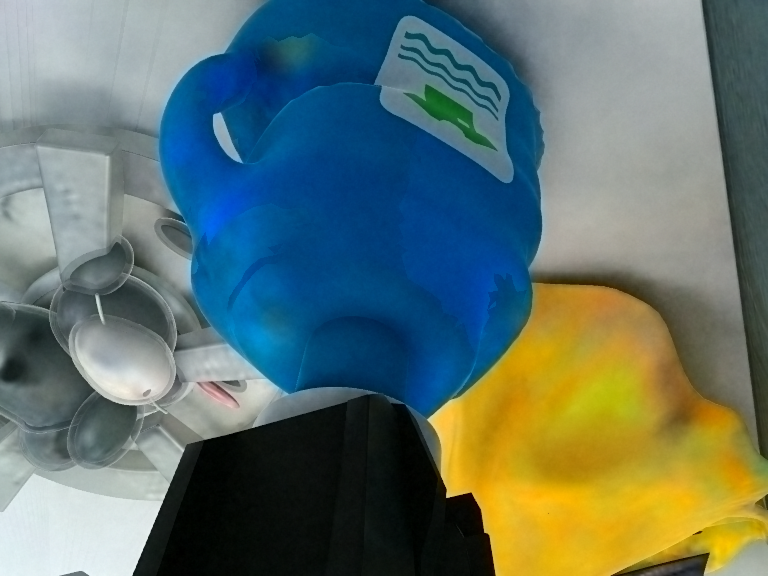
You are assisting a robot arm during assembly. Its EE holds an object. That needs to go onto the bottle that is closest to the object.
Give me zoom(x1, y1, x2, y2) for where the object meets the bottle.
zoom(140, 220, 470, 550)
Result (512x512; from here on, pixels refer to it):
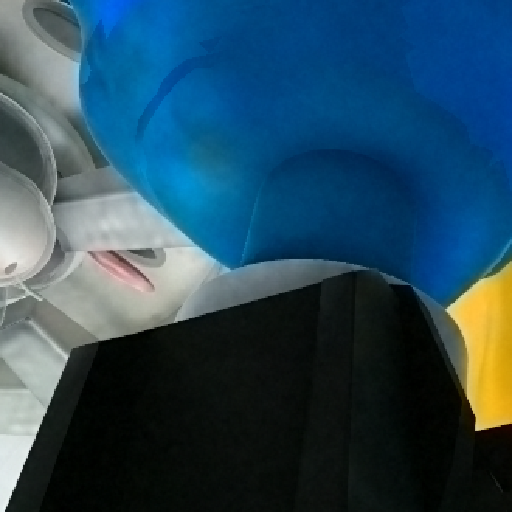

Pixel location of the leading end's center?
(320,345)

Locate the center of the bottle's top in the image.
(322,302)

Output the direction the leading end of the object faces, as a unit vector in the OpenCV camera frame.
[0.07, -0.72, 0.69]

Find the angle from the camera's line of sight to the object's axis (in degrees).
57 degrees

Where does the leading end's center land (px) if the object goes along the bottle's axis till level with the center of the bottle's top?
(326,303)

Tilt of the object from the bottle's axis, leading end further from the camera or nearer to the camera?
nearer

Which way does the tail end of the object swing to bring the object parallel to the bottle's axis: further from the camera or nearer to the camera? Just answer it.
nearer
